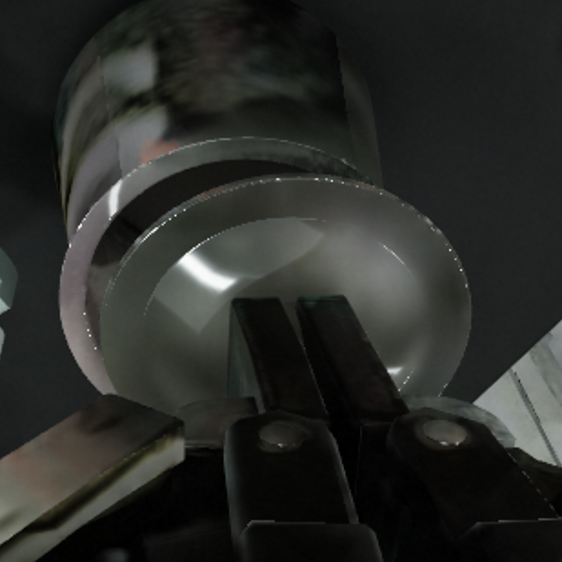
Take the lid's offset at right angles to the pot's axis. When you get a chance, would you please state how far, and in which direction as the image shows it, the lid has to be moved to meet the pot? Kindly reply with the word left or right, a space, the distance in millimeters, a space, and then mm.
left 5.9 mm
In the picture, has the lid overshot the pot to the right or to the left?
It has overshot to the right.
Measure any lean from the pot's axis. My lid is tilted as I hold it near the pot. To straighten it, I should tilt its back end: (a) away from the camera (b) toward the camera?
b
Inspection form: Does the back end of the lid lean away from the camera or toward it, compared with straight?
The back end leans 5° away from the camera.
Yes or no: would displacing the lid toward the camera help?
Yes
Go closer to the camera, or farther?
Closer.
